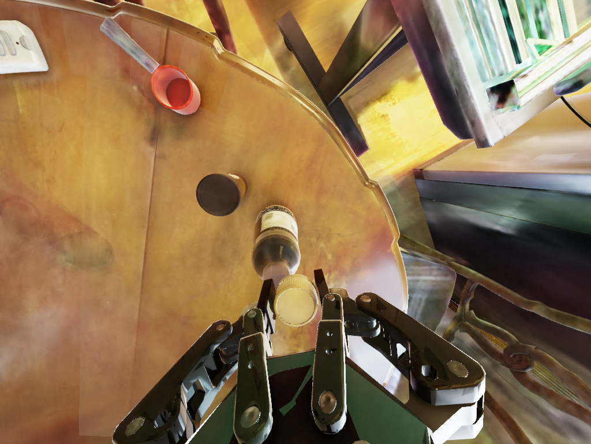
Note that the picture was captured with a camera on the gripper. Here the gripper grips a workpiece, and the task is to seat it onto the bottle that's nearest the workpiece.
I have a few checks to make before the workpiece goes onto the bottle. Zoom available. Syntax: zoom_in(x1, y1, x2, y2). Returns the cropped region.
zoom_in(230, 260, 340, 370)
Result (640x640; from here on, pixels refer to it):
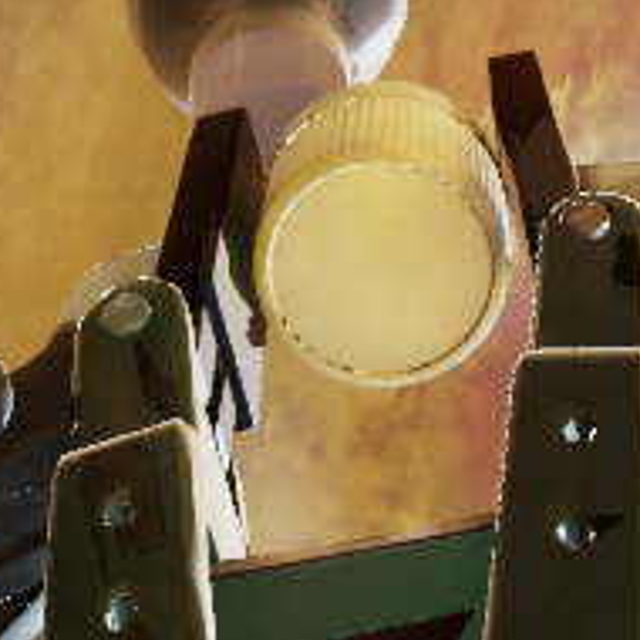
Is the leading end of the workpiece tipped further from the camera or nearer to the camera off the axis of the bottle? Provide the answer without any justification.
further
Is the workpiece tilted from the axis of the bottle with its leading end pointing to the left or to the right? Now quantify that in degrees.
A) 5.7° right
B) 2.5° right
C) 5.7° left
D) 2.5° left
A
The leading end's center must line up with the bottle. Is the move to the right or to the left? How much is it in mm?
left, 14.0 mm
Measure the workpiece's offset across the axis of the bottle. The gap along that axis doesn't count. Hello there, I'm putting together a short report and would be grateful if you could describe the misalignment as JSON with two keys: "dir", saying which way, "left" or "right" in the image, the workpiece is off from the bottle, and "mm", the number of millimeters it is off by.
{"dir": "right", "mm": 14.0}
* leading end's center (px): (384, 194)
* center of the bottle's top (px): (281, 159)
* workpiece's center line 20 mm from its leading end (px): (383, 275)
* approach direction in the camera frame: [-0.11, -0.27, 0.96]
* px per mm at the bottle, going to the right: 6.9
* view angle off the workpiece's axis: 27.8°
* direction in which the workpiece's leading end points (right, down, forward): [0.01, -0.14, 0.99]
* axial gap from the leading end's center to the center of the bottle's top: 10.1 mm
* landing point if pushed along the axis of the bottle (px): (376, 152)
